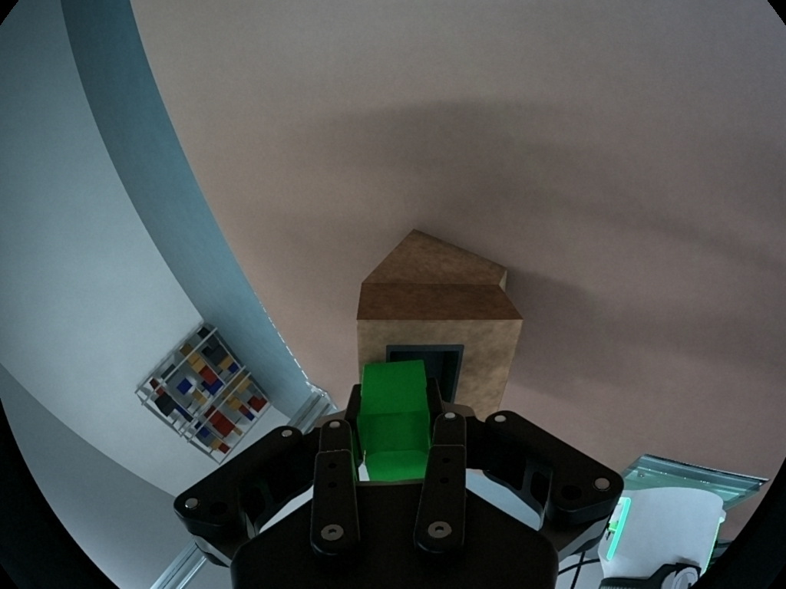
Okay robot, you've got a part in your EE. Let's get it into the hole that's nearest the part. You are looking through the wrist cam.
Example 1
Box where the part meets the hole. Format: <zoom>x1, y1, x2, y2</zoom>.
<zoom>260, 270, 490, 500</zoom>
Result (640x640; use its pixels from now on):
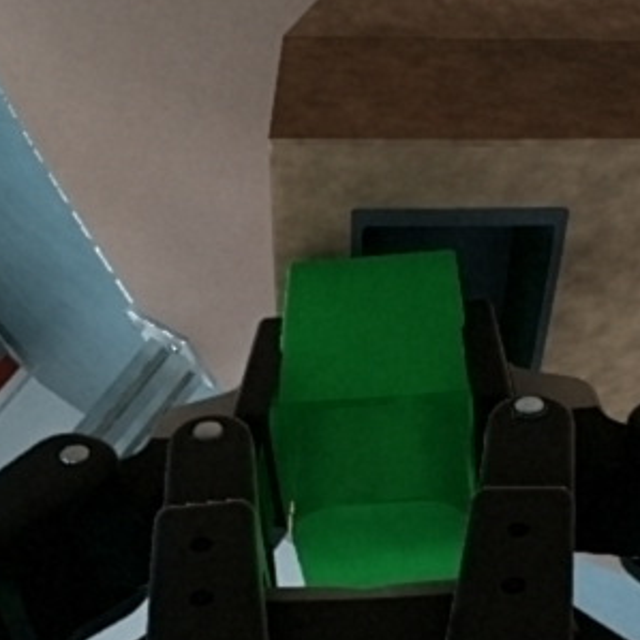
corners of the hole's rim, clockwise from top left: x=362, y=226, x=556, y=224, x=513, y=454, x=357, y=458
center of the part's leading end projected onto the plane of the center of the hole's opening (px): x=384, y=367
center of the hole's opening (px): x=447, y=355
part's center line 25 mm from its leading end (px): x=387, y=464

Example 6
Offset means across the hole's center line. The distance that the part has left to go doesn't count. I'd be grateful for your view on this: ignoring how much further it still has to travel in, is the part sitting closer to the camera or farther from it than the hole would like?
farther

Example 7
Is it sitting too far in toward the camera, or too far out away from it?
Too far out away from it
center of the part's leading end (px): x=384, y=373

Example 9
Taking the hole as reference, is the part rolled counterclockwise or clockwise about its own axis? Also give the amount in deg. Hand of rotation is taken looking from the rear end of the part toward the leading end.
counterclockwise, 6°

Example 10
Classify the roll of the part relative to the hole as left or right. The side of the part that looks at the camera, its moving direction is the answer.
left

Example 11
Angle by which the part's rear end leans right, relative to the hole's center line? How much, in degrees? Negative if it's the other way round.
-1

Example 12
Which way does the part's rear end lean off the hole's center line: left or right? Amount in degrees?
left, 1°

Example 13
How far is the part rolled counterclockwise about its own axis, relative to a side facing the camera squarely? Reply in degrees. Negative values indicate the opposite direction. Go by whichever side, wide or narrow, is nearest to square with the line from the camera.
3
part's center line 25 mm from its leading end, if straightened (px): x=389, y=465
